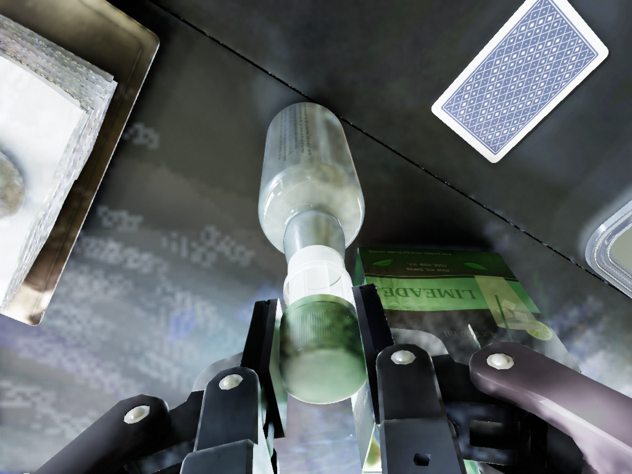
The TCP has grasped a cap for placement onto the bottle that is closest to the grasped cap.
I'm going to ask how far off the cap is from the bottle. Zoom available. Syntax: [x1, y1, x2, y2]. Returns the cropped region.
[220, 250, 390, 420]
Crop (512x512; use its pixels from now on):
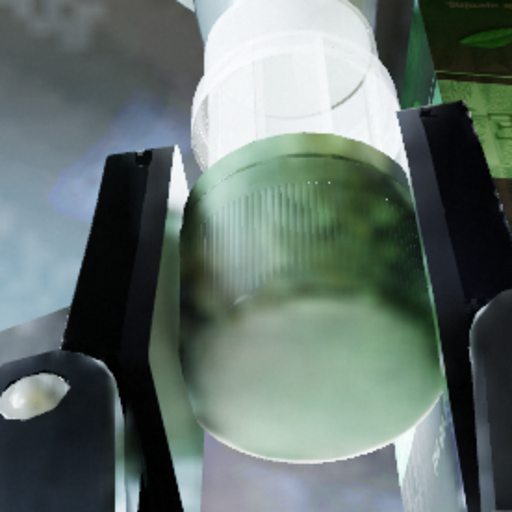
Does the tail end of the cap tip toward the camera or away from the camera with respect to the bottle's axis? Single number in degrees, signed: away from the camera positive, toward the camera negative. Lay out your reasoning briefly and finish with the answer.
If it were straight, the cap would be seen about 45° from end-on
It's seen about 45° from end-on
Its tail end leans 45 - 45 = 0°
=> 0
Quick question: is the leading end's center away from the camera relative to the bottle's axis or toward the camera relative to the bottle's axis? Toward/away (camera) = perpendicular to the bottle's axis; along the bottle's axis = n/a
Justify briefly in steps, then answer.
Leading end at (302,223), bottle at (302,200)
Gap along the axis ≈ 5.0 mm
Pushed straight on, it lands at (299,189)
Its miss has a component of 12.0 px toward the camera
Scale that way ≈ 6.81 px/mm
Offset = 12.0 / 6.81 = 1.8 mm
=> Toward
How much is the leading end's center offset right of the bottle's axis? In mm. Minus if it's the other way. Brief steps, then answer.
Leading end at (302,223), bottle at (302,200)
Gap along the axis ≈ 5.0 mm
Pushed straight on, it lands at (299,189)
Its miss has a component of 2.0 px left
Scale that way ≈ 9.36 px/mm
Offset = 2.0 / 9.36 = 0.2 mm
=> -0.2
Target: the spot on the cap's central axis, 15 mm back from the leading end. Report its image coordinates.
(310,338)
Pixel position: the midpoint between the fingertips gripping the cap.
(300,206)
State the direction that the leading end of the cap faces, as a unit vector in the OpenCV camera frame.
[-0.04, -0.54, 0.84]
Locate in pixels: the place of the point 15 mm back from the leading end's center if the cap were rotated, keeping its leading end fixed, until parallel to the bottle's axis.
(312,339)
